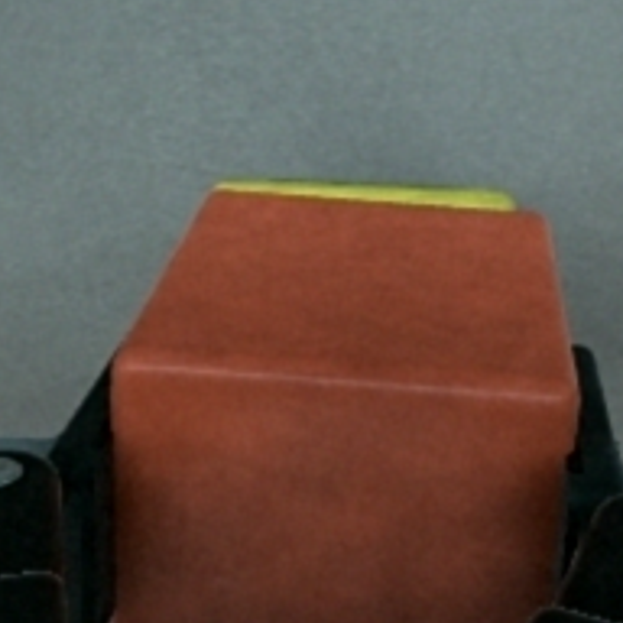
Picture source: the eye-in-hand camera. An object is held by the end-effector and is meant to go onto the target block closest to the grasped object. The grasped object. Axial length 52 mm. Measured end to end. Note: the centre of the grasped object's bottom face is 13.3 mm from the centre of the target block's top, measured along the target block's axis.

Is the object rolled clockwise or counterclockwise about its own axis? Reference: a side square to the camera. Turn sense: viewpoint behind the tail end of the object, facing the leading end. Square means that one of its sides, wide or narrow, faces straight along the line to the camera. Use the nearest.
counterclockwise
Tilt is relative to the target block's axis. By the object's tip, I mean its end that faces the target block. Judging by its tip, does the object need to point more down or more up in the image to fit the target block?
down
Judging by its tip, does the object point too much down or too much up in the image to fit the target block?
up
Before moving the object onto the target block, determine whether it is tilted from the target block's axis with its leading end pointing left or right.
right
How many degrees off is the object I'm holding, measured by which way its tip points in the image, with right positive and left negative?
2°
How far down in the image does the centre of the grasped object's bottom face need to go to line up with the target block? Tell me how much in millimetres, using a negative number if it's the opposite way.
-0.5
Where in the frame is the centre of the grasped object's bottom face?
(368, 352)
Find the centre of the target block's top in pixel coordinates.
(356, 337)
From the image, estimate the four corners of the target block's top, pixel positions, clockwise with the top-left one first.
(211, 183), (514, 195), (504, 494), (194, 483)
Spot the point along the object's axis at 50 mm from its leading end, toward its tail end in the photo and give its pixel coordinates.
(334, 570)
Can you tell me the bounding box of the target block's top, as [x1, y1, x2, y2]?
[194, 183, 514, 494]
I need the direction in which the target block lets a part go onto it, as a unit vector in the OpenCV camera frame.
[-0.02, 0.09, 1.00]
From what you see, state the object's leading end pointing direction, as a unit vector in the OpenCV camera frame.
[0.02, -0.25, 0.97]
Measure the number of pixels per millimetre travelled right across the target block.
6.1
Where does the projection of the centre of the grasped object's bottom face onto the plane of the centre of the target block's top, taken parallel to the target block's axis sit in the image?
(371, 340)
